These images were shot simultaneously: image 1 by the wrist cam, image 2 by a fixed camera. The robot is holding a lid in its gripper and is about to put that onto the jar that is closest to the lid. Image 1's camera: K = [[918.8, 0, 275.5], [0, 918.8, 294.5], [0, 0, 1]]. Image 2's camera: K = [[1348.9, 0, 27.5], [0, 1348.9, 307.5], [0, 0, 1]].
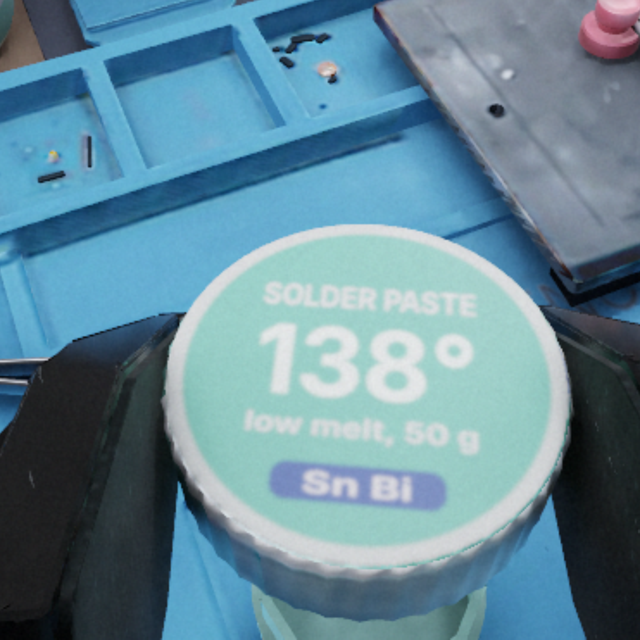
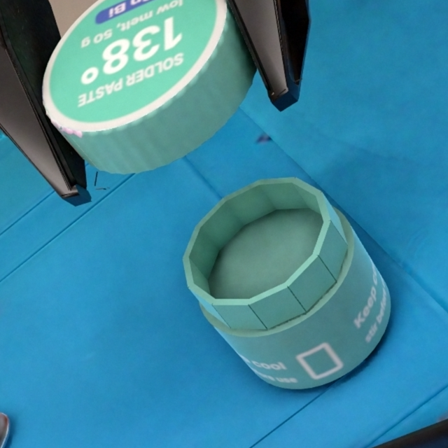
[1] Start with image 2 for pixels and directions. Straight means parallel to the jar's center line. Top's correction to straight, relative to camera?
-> 2° away from the camera.
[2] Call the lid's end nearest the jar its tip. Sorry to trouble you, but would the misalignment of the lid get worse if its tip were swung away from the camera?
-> Yes
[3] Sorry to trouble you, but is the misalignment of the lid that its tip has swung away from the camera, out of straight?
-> Yes
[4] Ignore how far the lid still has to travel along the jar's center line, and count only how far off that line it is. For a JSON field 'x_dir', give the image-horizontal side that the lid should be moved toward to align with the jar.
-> left
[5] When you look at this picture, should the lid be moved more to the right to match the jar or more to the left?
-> left
